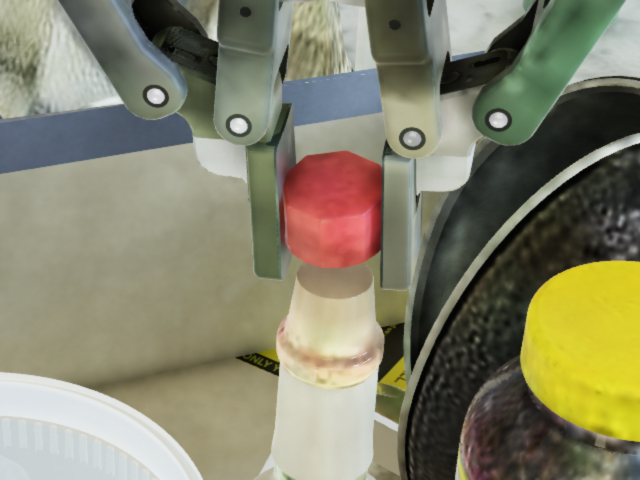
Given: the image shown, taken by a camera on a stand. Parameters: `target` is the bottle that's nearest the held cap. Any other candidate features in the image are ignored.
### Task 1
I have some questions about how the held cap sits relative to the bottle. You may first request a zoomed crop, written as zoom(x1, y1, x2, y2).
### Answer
zoom(230, 140, 420, 330)
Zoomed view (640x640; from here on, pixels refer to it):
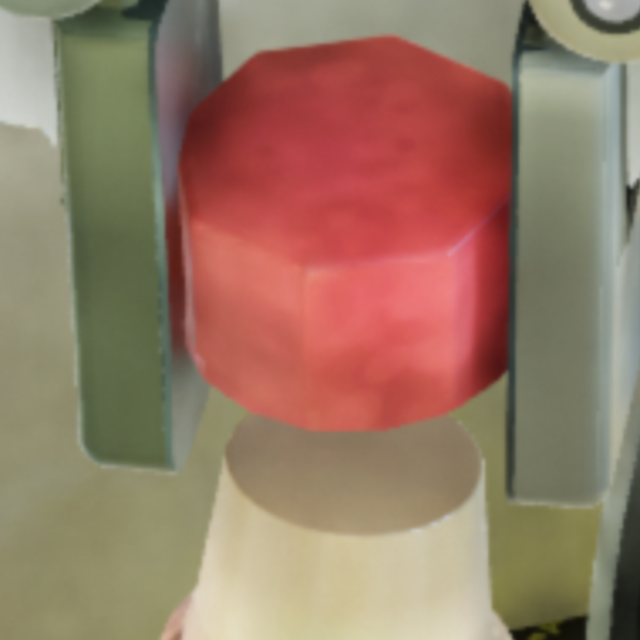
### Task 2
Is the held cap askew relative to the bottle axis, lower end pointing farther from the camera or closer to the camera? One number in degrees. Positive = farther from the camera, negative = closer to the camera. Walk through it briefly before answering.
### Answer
If it were straight, the held cap would be seen about 55° from end-on
It's seen about 49° from end-on
Its rear end leans 55 - 49 = 6° closer to the camera, so its lower end points farther from the camera
Answer: 6
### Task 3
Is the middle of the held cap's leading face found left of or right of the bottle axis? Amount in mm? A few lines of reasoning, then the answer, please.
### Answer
Lower end at (356, 311), bottle at (354, 458)
Gap along the axis ≈ 14.1 mm
Pushed straight on, it lands at (344, 477)
Its miss has a component of 8.9 px left
Scale that way ≈ 14.31 px/mm
Offset = 8.9 / 14.31 = 0.6 mm
Answer: 0.6 mm left
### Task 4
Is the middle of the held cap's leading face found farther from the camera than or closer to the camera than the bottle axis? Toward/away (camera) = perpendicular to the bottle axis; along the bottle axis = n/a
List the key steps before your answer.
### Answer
Lower end at (356, 311), bottle at (354, 458)
Gap along the axis ≈ 14.1 mm
Pushed straight on, it lands at (344, 477)
Its miss has a component of 19.7 px closer to the camera
Scale that way ≈ 8.42 px/mm
Offset = 19.7 / 8.42 = 2.3 mm
Answer: Closer
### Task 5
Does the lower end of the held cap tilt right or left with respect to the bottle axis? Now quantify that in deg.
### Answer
4 degrees right
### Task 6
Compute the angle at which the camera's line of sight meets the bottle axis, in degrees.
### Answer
54
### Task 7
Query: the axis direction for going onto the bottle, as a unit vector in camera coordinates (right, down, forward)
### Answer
[-0.05, 0.82, 0.57]
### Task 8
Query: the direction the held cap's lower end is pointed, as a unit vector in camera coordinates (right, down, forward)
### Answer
[0.03, 0.75, 0.66]
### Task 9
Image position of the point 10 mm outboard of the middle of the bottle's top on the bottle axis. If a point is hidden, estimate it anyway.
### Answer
(363, 341)
